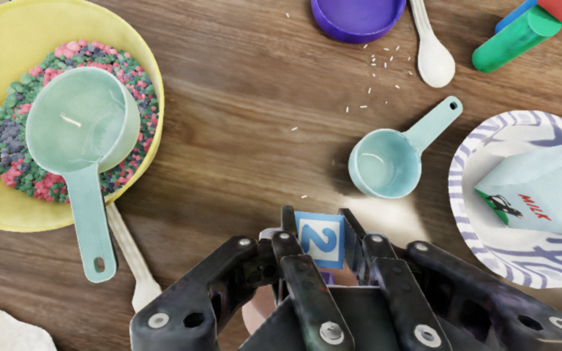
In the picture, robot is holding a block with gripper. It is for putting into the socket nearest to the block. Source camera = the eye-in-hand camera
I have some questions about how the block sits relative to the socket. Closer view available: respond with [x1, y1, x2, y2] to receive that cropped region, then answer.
[230, 181, 400, 351]
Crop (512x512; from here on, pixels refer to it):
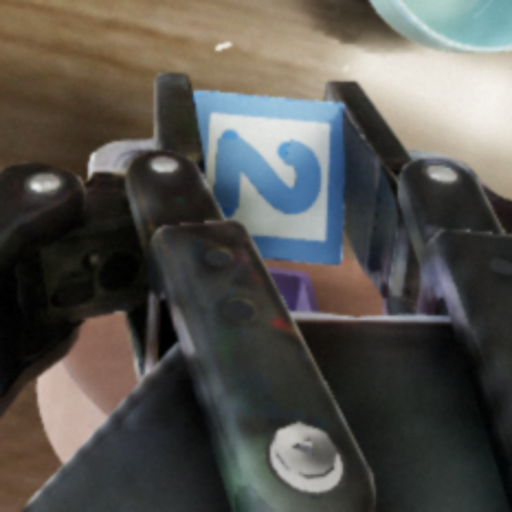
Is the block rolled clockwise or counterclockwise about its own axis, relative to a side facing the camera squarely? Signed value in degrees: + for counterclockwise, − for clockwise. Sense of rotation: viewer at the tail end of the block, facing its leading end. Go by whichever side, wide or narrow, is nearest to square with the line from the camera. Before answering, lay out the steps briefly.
Across its leading end, its midline runs from (176, 245) to (323, 258)
Square to the camera, that would run from (176, 244) to (325, 259)
So it's rolled about 9° counterclockwise
=> +9
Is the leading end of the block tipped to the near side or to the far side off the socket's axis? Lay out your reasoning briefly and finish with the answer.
If it were straight, the block would be seen about 58° from end-on
It's seen about 86° from end-on
Its tail end leans 86 - 58 = 28° to the far side, so its leading end points to the near side
=> near side
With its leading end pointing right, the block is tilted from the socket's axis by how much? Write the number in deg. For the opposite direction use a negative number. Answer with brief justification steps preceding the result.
Leading end at (249, 252)
30 mm back along its center line: (258, 104)
If it were straight, that would be at (276, 117)
The difference has a component of 21.4 px left
At about 4.96 px/mm, that's 21.4 / 4.96 = 4.3 mm
Its tail end leans asin(4.3 / 30) = 8° that way, so its leading end points right
=> +8
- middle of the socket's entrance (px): (239, 313)
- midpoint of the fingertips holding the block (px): (252, 122)
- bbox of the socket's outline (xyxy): [163, 257, 330, 382]
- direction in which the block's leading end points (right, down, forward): [-0.09, 0.97, -0.23]
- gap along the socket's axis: 14.6 mm
